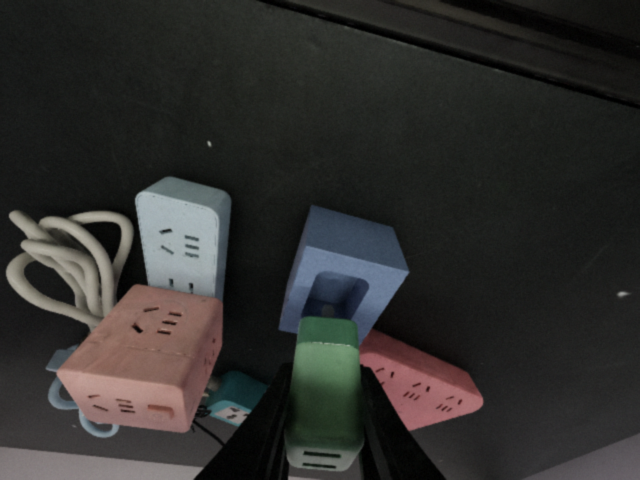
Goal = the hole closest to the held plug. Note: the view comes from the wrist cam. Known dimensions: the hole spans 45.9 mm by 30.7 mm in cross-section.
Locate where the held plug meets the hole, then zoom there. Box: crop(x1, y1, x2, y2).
crop(160, 180, 460, 480)
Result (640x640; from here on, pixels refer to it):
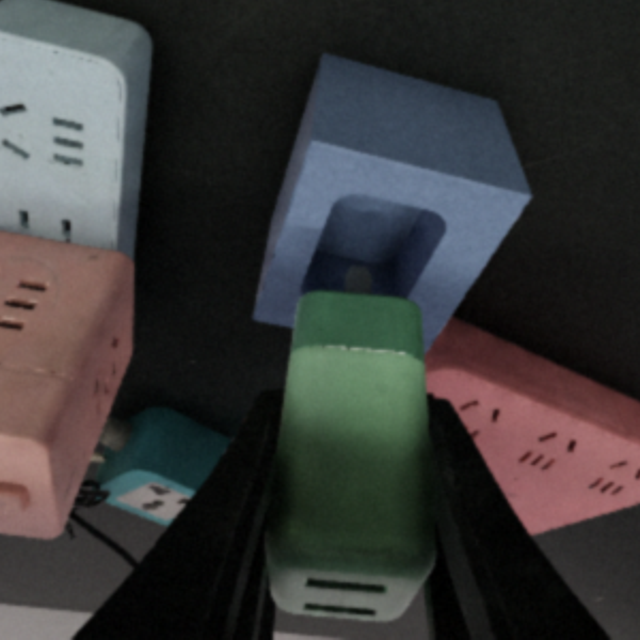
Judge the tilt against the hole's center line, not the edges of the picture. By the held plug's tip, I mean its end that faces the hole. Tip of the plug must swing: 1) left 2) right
1
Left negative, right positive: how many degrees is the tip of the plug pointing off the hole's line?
1.5°
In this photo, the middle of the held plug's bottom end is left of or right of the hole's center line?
Left
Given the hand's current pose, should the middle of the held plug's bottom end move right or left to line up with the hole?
Right
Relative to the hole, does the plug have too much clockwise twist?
No.
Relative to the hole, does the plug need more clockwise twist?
Yes.
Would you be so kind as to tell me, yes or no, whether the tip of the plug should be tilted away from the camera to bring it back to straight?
Yes
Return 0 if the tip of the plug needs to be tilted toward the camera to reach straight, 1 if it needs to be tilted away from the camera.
1
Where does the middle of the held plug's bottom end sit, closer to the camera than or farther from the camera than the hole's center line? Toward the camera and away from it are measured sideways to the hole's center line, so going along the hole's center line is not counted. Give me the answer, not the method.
Closer
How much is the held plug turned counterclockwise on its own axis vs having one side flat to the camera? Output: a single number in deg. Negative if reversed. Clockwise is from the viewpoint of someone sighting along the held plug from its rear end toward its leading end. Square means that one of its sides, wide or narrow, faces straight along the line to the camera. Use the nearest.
-2.8
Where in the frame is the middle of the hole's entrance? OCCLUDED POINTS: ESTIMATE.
(369, 261)
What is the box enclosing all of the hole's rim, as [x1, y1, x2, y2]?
[295, 188, 454, 320]
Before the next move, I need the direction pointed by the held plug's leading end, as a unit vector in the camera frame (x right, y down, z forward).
[0.06, -0.64, 0.77]
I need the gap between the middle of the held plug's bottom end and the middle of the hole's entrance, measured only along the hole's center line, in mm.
11.4 mm
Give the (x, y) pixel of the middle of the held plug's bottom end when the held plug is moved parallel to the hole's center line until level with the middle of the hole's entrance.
(357, 248)
